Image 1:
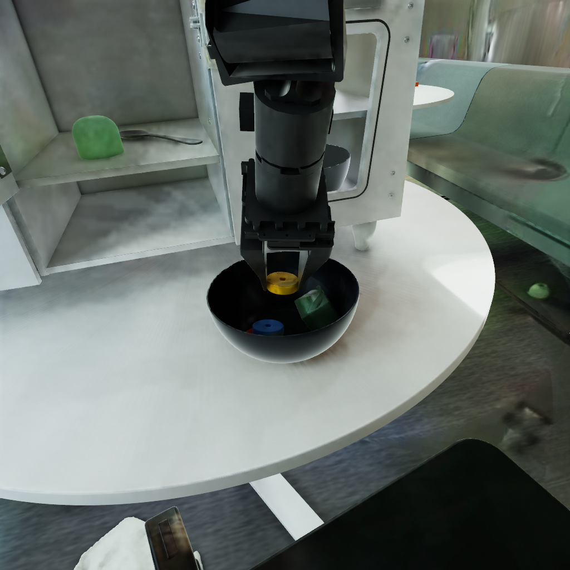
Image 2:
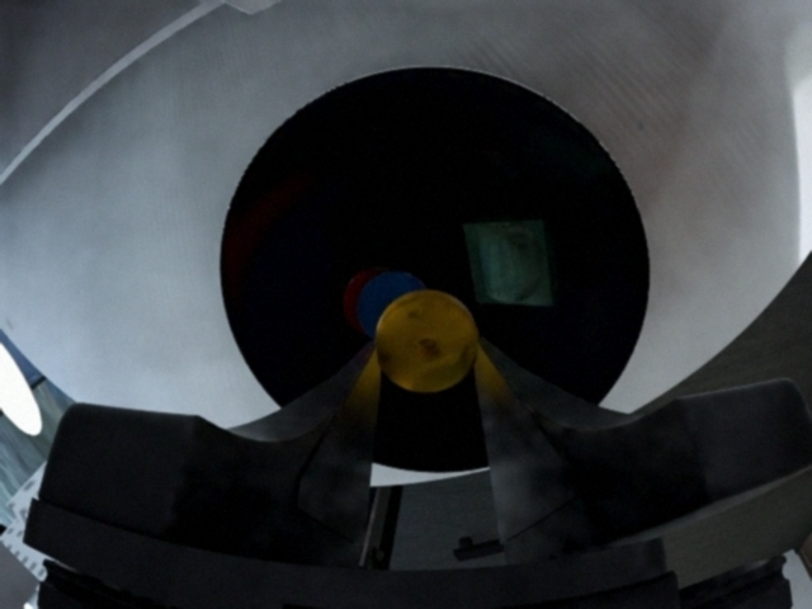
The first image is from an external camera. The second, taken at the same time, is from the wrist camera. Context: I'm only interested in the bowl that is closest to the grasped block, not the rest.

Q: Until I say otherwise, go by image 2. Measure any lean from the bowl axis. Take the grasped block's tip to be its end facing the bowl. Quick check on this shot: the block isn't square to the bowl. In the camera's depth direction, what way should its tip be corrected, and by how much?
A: Toward the camera, 5°
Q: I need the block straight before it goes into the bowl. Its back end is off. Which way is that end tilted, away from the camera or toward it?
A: Toward the camera.
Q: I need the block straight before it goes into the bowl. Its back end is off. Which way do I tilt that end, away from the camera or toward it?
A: Away from the camera.
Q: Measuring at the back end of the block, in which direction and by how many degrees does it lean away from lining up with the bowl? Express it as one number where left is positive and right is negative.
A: -6°
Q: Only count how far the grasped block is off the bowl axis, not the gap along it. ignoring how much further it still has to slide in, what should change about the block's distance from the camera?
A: make it closer
